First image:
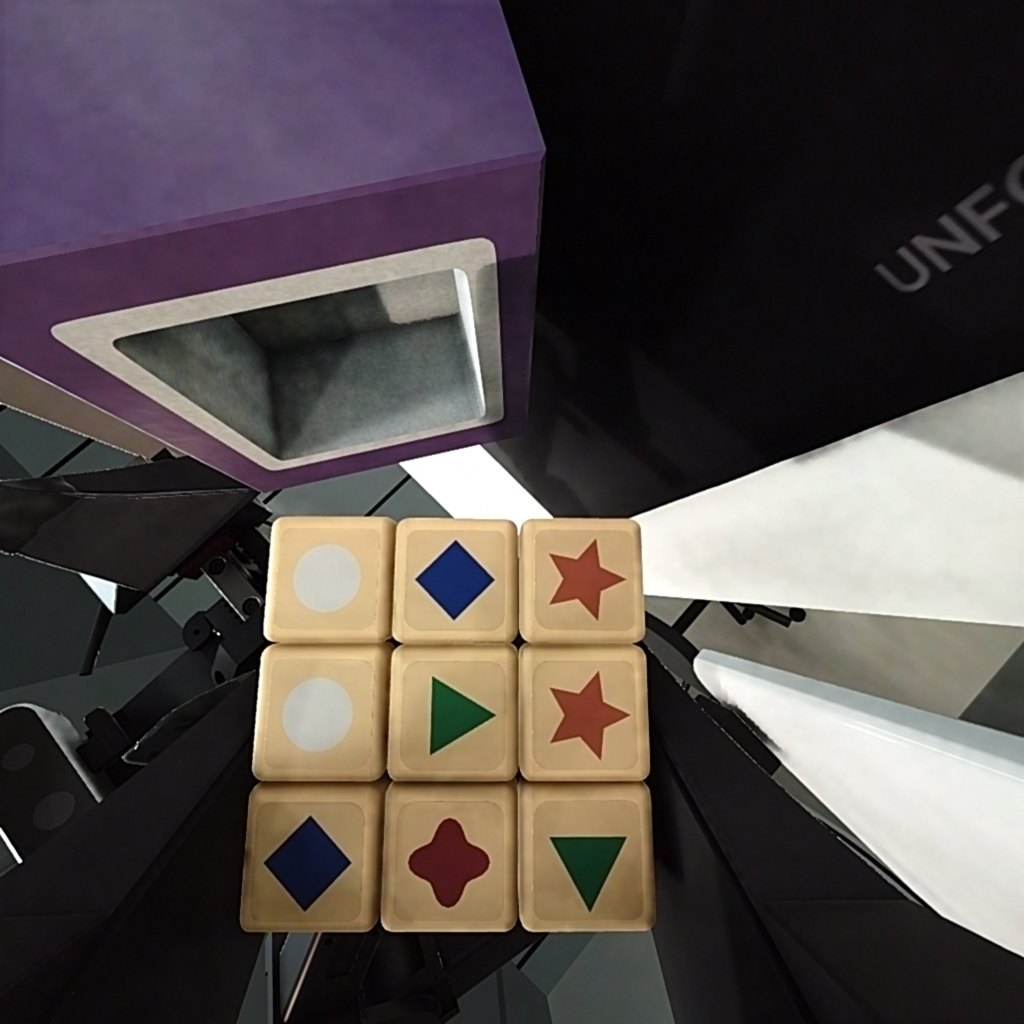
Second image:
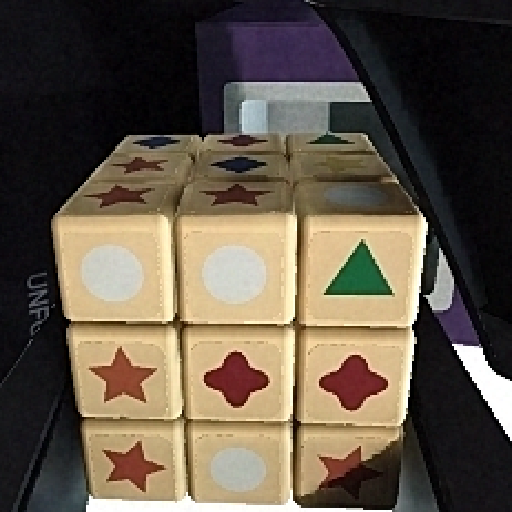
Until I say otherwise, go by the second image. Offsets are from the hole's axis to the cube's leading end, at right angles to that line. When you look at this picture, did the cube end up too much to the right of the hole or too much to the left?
left

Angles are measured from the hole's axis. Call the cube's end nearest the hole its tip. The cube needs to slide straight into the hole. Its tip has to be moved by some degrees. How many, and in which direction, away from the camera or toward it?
8 degrees, toward the camera.

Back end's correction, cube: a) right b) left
b

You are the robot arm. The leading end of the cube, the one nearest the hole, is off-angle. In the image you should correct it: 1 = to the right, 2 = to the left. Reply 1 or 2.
1

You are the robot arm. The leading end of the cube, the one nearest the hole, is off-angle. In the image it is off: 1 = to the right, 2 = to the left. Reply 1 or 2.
2
